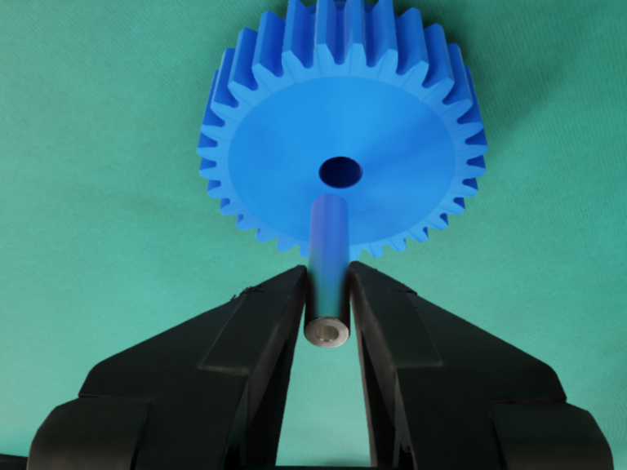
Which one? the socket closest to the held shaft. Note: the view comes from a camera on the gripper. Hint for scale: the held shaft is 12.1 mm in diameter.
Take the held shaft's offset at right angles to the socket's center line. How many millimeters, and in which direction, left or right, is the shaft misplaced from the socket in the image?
3.4 mm, left
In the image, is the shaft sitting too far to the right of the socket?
No
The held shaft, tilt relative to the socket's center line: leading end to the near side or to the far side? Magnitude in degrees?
9 degrees to the far side
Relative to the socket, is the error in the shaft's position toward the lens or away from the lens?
Away from the lens
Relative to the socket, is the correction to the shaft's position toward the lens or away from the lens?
Toward the lens
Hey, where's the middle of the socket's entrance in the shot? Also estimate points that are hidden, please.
(340,173)
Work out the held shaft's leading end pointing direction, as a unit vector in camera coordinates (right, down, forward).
[0.04, -0.64, 0.77]
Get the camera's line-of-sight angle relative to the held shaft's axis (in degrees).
37
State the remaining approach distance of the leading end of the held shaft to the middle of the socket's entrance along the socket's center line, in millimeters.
14.8 mm
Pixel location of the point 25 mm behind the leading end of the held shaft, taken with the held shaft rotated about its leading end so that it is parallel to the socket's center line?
(328,268)
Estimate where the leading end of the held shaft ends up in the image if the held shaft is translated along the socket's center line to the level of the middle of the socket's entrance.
(330,176)
